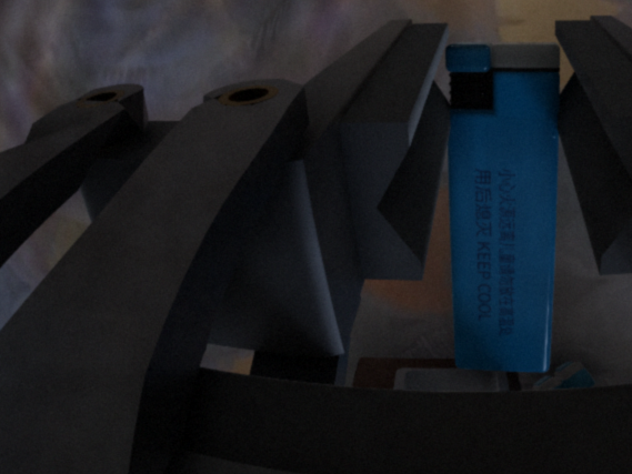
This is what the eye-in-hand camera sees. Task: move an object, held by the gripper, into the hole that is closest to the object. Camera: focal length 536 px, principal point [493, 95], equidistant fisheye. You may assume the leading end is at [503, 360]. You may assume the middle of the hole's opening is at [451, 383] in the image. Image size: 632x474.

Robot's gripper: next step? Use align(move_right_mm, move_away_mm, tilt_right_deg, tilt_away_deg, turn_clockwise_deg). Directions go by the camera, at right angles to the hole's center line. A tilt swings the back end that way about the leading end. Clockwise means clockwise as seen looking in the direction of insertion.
align(-13.4, 1.1, 1, 3, -9)

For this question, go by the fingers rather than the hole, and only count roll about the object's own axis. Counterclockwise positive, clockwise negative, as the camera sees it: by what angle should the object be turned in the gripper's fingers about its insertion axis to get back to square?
5°

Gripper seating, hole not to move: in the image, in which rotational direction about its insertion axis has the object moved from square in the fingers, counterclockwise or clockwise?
Clockwise

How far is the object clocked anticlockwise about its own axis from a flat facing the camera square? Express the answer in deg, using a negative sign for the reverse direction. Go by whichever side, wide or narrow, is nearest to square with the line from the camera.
-4
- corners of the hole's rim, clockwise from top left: [405, 370], [496, 369], [500, 396], [402, 397]
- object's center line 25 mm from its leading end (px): [503, 276]
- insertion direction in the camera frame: [-0.01, 0.99, 0.11]
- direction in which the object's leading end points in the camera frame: [0.00, 0.99, 0.15]
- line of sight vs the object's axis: 53 degrees

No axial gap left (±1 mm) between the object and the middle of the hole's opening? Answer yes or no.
no
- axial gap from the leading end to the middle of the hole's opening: 8 mm
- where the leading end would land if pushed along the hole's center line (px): [502, 386]
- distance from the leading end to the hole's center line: 13 mm
